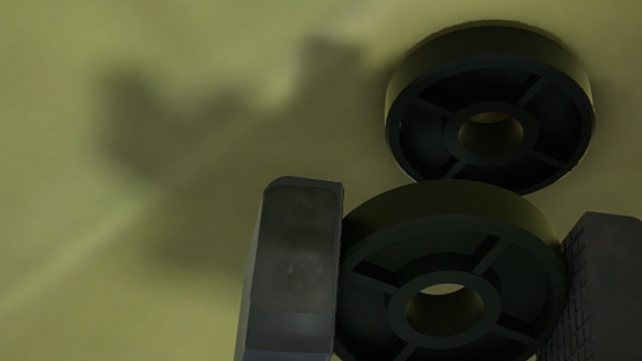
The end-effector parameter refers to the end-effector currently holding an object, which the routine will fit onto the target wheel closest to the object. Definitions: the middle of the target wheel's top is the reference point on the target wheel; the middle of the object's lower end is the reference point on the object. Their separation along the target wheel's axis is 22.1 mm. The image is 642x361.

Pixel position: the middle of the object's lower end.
[440, 268]
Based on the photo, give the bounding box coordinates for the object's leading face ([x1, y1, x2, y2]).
[316, 175, 560, 349]
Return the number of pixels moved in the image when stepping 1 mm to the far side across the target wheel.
5.4
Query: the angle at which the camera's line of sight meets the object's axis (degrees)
46 degrees
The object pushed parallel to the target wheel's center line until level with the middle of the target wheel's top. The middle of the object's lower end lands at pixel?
[437, 124]
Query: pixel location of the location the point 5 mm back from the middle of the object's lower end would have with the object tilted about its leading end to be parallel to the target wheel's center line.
[441, 306]
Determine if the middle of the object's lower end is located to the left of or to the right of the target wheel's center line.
Left
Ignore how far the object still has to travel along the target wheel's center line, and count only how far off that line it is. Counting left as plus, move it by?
-6.7 mm
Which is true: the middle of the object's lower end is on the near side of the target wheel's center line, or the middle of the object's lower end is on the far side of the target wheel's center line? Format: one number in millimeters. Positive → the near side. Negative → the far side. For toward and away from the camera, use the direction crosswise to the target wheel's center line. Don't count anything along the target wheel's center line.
2.4
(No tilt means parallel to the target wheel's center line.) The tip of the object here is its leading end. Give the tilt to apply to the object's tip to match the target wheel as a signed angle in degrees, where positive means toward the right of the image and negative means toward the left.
+4°
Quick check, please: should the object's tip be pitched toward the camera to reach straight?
Yes
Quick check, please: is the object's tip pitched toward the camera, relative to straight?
No
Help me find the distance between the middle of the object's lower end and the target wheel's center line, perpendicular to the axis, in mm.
7.1 mm
